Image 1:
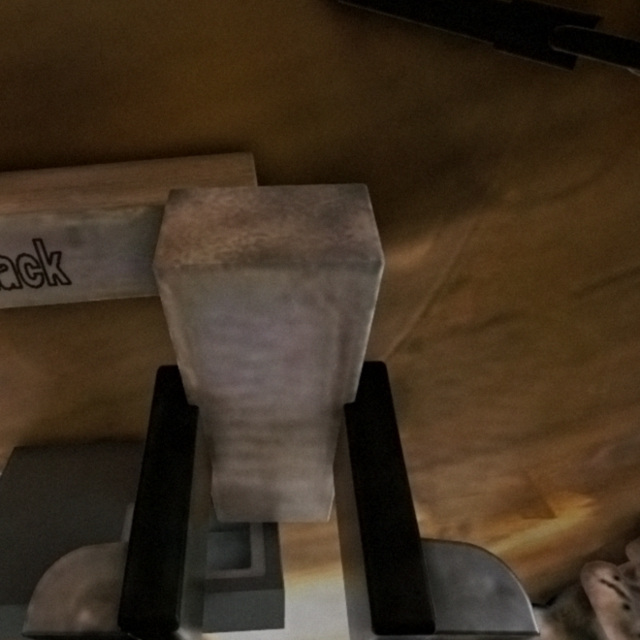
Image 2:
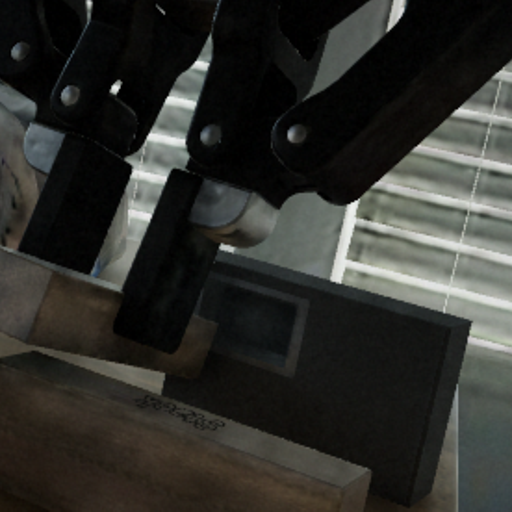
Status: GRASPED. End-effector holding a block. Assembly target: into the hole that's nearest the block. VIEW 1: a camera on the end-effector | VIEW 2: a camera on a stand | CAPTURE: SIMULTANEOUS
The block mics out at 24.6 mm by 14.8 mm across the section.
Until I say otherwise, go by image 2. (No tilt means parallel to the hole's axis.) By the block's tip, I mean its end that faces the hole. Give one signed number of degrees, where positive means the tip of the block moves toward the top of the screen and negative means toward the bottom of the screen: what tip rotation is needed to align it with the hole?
12
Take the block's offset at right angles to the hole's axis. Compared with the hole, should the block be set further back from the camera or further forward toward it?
Further forward
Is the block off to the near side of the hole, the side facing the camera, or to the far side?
far
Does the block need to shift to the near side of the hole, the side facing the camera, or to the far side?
near
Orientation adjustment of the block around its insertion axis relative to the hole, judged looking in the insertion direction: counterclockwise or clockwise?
counterclockwise
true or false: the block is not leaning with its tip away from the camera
false
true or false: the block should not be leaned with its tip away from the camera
true
